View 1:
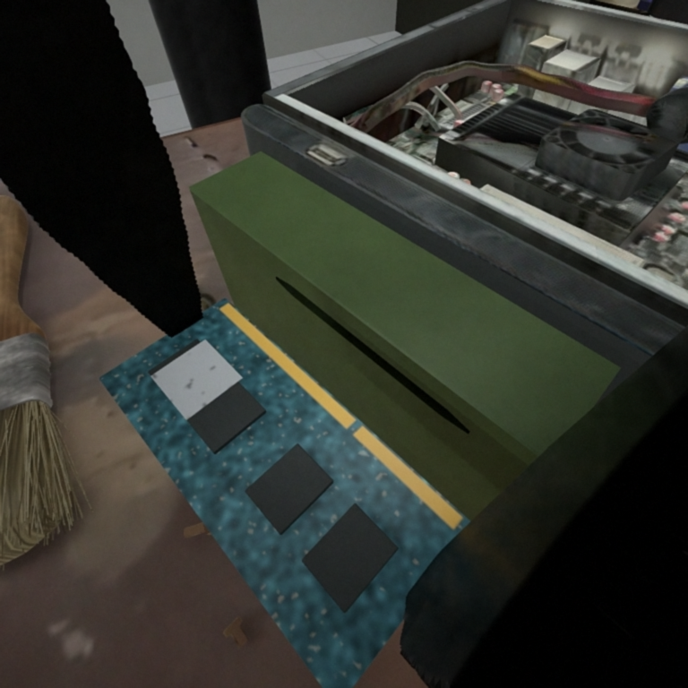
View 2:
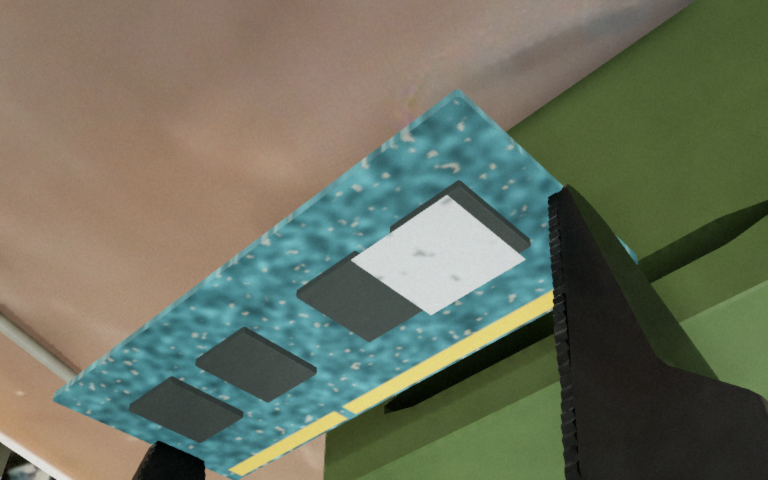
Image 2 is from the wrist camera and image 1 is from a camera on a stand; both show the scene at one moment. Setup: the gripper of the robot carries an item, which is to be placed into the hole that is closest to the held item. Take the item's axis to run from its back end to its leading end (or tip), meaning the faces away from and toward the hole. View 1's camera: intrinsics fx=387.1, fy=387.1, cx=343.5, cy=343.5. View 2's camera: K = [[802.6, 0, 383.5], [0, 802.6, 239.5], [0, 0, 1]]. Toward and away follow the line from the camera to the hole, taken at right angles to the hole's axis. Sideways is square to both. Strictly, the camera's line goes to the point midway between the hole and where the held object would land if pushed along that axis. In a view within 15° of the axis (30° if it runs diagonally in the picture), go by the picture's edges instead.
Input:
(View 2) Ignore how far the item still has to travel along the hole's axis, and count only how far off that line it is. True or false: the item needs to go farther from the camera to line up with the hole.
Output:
True
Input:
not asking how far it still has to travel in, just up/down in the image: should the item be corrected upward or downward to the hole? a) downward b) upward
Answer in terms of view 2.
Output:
b
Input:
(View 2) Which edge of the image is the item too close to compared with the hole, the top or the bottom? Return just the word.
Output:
bottom
